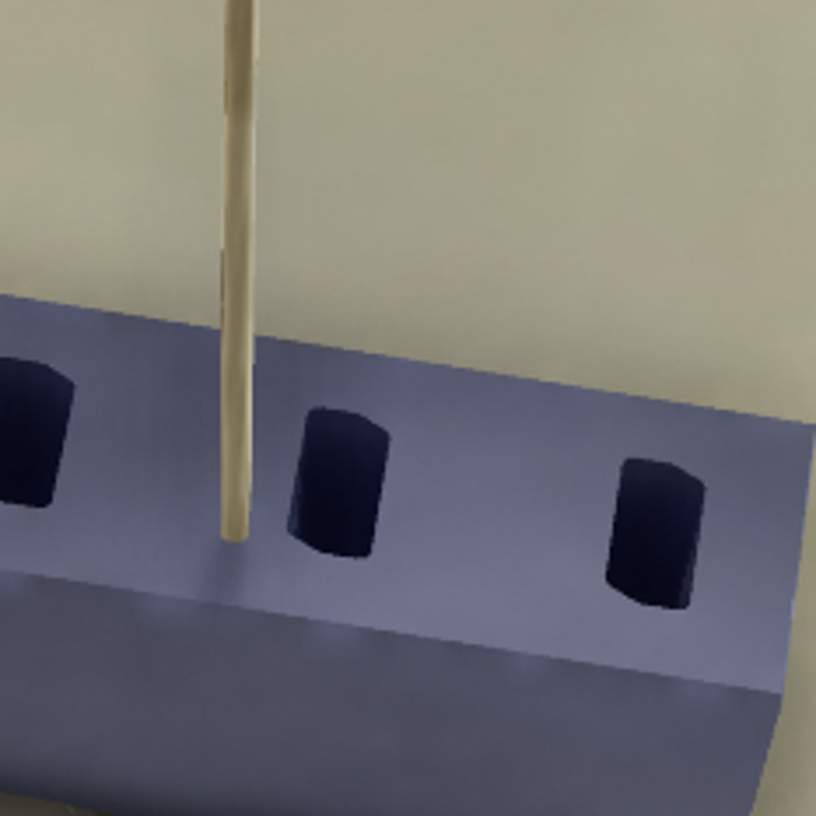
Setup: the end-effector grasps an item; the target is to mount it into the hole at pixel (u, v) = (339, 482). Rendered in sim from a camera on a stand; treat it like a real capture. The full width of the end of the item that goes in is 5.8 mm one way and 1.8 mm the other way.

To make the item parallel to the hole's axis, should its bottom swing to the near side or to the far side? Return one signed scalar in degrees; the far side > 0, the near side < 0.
+1.1

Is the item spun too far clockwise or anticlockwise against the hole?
anticlockwise

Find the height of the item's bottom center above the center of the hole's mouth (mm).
5.8

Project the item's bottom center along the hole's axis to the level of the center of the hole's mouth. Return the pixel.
(232, 555)

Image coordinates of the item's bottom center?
(236, 500)

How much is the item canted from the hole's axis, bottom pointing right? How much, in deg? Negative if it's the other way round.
+0.6

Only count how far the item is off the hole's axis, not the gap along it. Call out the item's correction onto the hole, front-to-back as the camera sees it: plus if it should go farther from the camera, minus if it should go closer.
+4.8 mm

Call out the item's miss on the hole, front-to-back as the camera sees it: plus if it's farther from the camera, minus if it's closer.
-4.8 mm

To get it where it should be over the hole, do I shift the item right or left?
right

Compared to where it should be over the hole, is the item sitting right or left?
left

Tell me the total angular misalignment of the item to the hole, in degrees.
1.2
